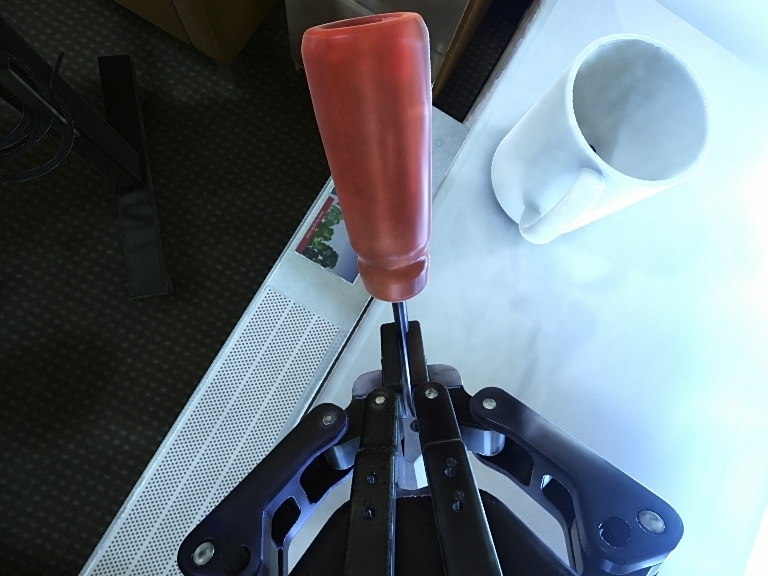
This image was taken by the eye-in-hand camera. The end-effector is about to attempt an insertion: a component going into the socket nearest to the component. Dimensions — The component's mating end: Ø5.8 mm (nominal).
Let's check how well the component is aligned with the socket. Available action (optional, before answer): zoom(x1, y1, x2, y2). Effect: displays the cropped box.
zoom(360, 390, 460, 490)
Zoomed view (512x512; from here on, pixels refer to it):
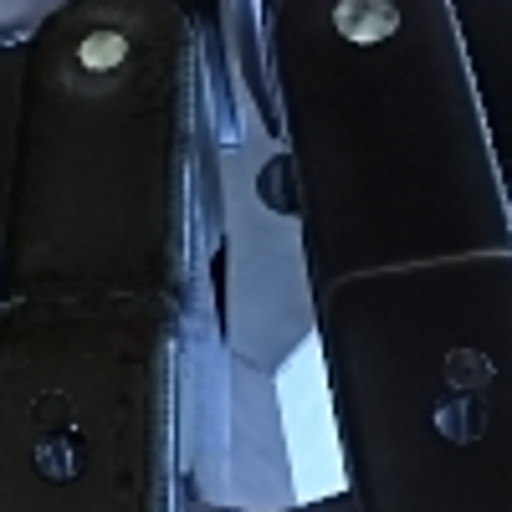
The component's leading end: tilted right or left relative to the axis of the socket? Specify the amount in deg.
Hard to tell from this view: probably between 7° left and 21° right. A closer look or another angle would help.
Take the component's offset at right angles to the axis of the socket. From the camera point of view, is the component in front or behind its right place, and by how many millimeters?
Behind, 2 mm
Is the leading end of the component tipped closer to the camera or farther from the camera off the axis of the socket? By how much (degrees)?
Unclear from this view: somewhere between 8° farther and 36° farther. A closer look or another angle would help.
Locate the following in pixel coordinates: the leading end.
(277, 130)
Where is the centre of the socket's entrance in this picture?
(304, 180)
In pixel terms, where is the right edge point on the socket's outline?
(344, 174)
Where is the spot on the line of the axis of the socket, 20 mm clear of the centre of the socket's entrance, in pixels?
(279, 27)
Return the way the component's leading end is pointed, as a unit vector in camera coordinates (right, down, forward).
[0.13, 0.77, 0.62]
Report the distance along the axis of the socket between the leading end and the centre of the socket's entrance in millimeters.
5 mm
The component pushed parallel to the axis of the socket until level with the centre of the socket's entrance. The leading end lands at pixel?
(283, 168)
